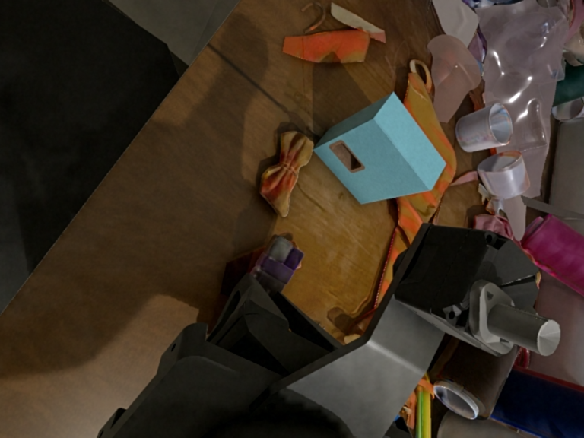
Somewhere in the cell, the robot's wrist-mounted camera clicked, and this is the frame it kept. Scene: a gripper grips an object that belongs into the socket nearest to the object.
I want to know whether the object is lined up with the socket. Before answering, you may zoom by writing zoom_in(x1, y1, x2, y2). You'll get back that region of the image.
zoom_in(210, 90, 420, 300)
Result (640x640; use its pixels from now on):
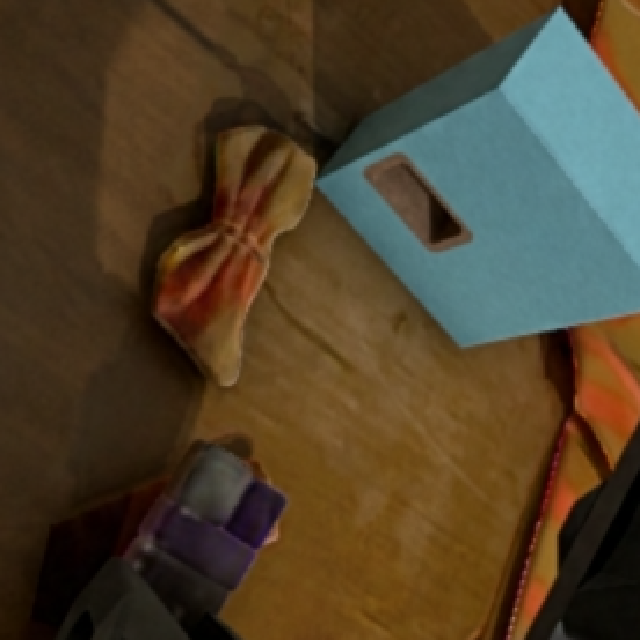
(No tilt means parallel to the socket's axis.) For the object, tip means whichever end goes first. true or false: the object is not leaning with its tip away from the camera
true
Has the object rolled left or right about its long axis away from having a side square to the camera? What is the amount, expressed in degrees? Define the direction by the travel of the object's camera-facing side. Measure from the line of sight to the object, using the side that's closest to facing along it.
right, 20 degrees
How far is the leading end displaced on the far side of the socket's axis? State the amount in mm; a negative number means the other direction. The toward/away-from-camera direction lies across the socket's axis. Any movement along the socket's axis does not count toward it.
-6.6
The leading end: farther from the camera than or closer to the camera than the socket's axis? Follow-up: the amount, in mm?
closer, 6.6 mm
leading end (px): (244, 463)
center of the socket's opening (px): (417, 204)
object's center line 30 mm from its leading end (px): (166, 589)
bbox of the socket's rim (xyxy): [369, 160, 466, 245]
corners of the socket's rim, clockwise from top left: (369, 177), (404, 160), (466, 233), (429, 245)
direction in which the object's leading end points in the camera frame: [0.52, -0.84, 0.12]
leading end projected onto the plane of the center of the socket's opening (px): (439, 199)
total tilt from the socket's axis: 17 degrees
